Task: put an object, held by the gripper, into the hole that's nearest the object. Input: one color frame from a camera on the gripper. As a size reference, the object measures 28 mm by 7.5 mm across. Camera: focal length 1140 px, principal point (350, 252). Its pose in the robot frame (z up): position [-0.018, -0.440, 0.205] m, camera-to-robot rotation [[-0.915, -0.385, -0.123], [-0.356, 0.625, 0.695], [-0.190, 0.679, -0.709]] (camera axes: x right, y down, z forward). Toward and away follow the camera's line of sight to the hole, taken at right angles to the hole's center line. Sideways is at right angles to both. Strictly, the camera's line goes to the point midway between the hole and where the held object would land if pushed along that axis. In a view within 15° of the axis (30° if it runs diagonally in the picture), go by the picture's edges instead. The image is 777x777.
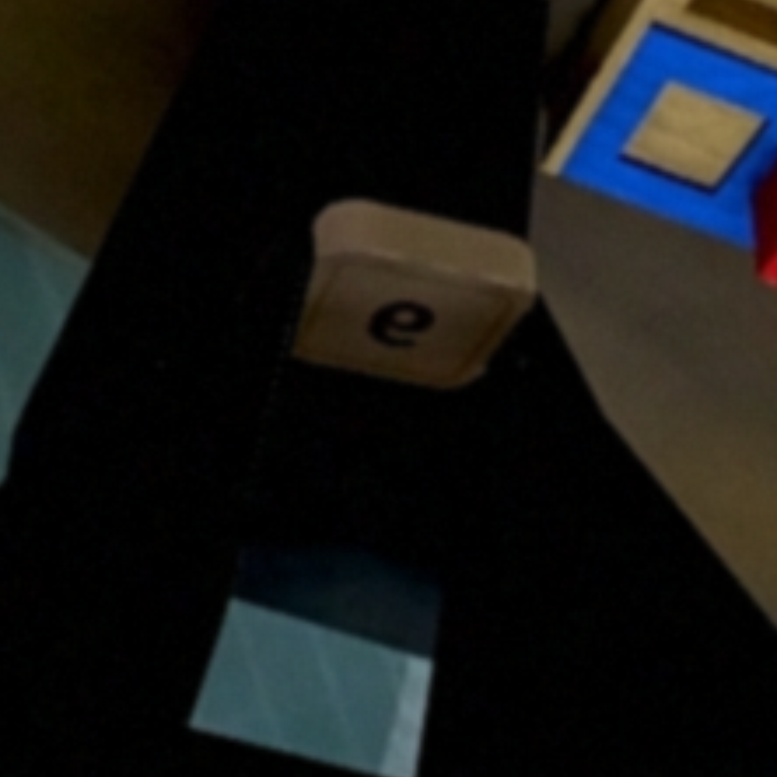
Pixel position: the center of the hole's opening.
(373, 375)

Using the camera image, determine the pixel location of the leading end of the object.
(370, 352)

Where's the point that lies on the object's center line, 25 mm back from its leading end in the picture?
(430, 254)

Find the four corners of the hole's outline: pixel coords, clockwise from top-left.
(281, 320), (473, 386), (467, 432), (268, 365)

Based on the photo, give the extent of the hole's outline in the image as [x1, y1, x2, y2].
[268, 320, 473, 432]

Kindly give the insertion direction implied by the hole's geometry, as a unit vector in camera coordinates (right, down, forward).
[-0.29, 0.65, 0.70]

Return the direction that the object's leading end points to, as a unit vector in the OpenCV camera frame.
[-0.28, 0.54, 0.79]

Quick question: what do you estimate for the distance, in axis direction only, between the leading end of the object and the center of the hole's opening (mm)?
1.7 mm

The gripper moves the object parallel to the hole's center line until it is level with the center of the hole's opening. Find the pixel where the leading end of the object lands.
(366, 359)

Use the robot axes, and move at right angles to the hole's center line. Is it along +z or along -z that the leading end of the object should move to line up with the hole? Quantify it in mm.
+z, 2.3 mm

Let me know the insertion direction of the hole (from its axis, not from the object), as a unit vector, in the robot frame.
[-0.07, 1.00, 0.00]

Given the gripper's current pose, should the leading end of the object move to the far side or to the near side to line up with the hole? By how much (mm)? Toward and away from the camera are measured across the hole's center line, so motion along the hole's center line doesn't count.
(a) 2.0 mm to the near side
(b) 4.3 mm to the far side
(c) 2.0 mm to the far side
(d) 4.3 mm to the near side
a

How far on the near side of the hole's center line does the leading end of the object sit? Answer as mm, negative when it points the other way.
-2.0

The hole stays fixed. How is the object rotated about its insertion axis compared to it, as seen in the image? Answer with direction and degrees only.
counterclockwise 8 degrees

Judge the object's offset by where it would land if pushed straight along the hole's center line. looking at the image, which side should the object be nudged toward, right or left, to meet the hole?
right

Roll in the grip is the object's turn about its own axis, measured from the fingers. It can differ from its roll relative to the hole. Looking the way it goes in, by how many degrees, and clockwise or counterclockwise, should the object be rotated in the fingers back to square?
It should be rotated 6° clockwise back to square.

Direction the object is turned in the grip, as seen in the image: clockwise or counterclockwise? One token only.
counterclockwise

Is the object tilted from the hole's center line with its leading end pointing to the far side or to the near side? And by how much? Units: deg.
far side, 8 deg

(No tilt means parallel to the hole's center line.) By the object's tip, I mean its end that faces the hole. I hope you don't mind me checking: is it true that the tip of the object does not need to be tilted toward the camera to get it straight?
No

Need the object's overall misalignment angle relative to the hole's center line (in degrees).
8 deg
